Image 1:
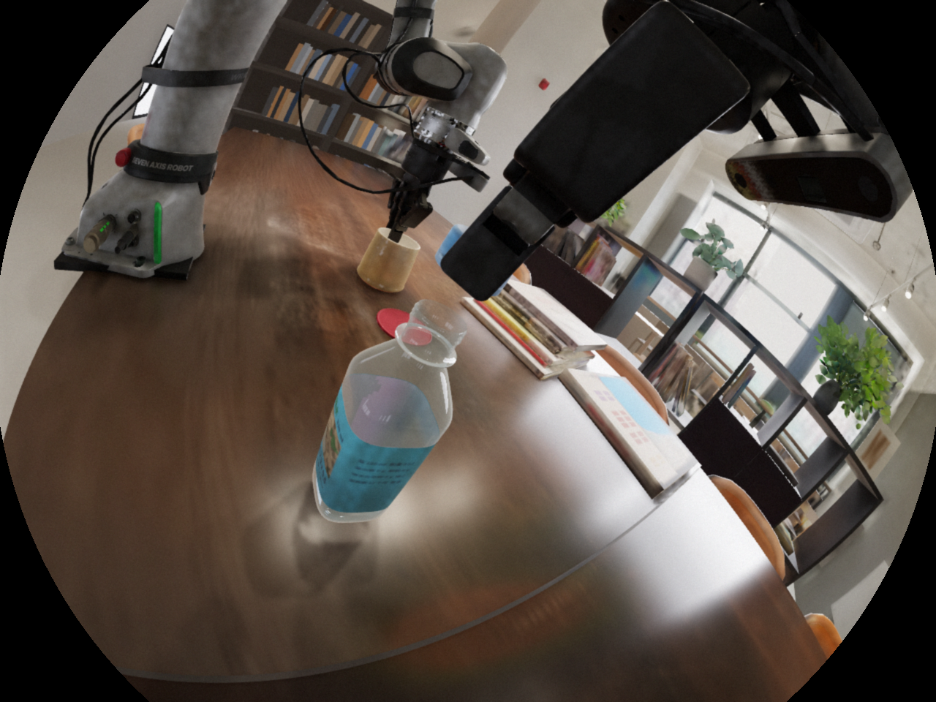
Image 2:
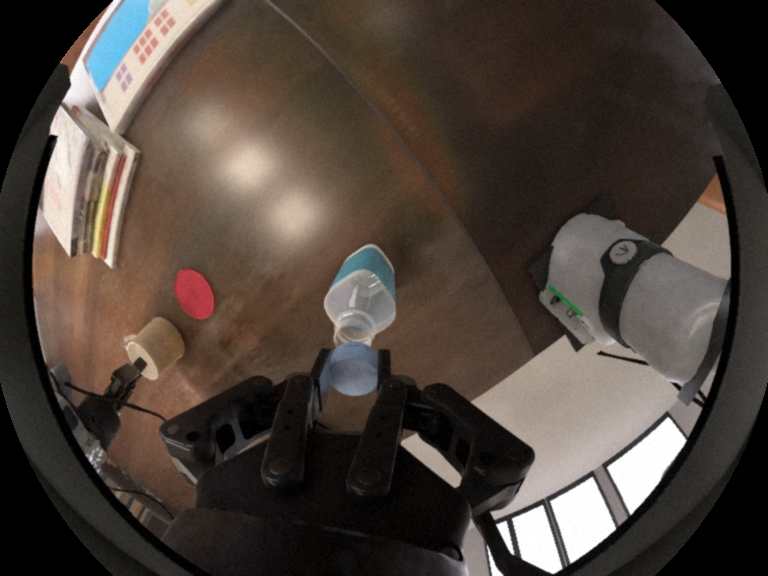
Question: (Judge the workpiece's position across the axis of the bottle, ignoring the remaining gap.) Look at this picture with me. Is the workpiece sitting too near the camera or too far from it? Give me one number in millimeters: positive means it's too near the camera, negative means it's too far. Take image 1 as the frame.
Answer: +4.8 mm
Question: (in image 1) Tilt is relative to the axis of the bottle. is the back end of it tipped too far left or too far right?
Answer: right
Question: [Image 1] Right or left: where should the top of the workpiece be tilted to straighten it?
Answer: left
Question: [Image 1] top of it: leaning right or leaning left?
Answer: right
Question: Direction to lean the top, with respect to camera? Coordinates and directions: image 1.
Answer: Away from the camera.
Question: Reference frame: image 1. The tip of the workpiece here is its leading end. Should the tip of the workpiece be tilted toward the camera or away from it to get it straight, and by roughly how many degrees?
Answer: Toward the camera, 2°
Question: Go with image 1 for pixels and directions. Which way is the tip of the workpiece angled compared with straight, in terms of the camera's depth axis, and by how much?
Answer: Away from the camera, 2°
